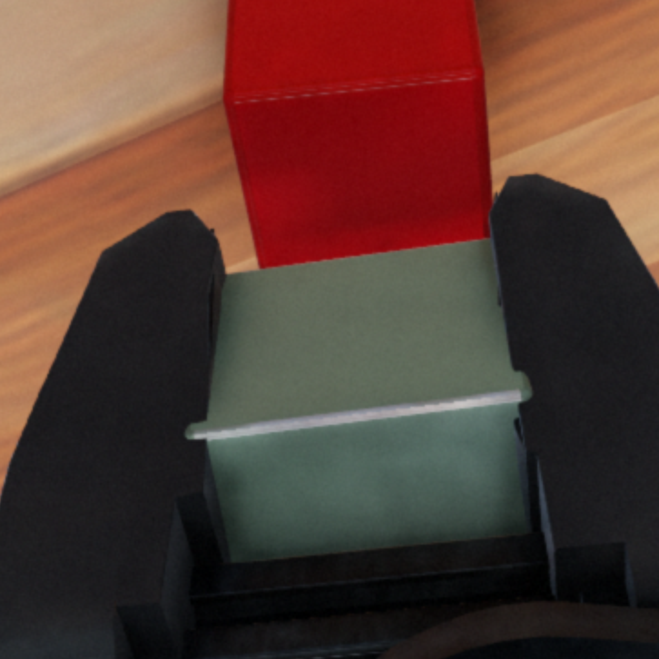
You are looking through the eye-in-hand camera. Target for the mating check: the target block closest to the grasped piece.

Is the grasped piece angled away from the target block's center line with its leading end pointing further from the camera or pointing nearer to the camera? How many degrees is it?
Further, 16°
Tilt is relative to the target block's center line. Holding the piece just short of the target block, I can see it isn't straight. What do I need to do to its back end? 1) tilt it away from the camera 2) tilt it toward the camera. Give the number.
1
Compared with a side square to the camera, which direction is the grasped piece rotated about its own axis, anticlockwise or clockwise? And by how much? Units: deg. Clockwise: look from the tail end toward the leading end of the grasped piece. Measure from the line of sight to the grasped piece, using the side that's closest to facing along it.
Anticlockwise, 6°
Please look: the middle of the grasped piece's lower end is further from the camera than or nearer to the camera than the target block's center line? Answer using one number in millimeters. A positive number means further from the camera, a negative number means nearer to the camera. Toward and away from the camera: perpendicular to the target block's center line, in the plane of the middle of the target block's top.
-2
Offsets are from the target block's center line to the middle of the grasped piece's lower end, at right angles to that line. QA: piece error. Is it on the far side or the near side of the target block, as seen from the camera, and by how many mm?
Near side, 2 mm
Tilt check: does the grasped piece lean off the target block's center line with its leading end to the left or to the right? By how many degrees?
0°
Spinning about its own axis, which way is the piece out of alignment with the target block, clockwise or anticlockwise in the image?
It's out anticlockwise.
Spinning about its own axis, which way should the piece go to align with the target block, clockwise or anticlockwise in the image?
It should go clockwise.
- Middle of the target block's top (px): (365, 182)
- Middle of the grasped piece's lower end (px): (373, 376)
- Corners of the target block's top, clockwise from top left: (219, 99), (485, 70), (498, 257), (259, 281)
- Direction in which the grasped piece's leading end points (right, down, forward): [0.00, -0.48, 0.88]
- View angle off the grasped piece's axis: 33°
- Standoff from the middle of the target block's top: 33 mm
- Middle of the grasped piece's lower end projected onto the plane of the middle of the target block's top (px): (363, 169)
